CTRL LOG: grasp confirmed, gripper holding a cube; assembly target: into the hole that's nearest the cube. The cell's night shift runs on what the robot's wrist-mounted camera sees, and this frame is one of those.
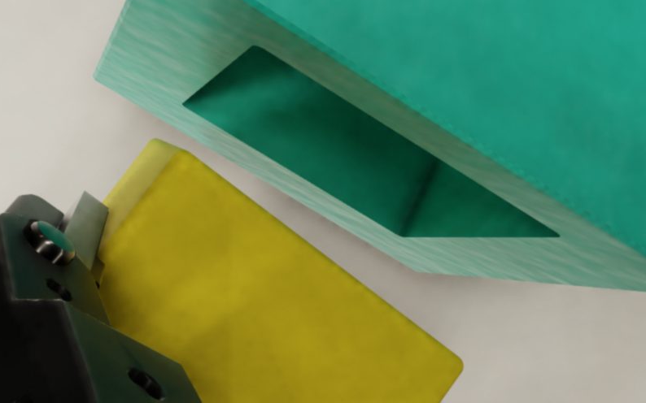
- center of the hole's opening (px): (343,161)
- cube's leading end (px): (287,232)
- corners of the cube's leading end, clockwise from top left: (153,134), (182,145), (471,365), (356,288)
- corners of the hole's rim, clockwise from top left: (180,104), (255,43), (564,237), (400,237)
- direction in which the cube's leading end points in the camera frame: [0.60, -0.80, 0.08]
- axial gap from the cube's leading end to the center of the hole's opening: 14.1 mm
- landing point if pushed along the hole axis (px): (327,156)
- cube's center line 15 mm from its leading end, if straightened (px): (243,316)
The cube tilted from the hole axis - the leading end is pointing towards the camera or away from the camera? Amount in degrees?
7° towards
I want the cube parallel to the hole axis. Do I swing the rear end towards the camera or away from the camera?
towards
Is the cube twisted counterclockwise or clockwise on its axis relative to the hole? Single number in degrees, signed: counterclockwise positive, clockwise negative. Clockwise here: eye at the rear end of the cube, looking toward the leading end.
-1
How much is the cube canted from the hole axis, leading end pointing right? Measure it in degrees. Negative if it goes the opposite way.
9
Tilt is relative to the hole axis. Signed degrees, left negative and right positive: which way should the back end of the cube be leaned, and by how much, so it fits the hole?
+9°
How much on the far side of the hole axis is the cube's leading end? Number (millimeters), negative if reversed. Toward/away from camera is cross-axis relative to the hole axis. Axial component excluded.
2.3
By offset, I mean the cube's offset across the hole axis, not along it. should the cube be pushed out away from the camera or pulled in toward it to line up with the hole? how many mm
pulled in toward the camera, 2.3 mm
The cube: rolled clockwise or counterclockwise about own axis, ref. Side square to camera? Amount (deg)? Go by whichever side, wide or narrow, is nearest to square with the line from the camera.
16° clockwise
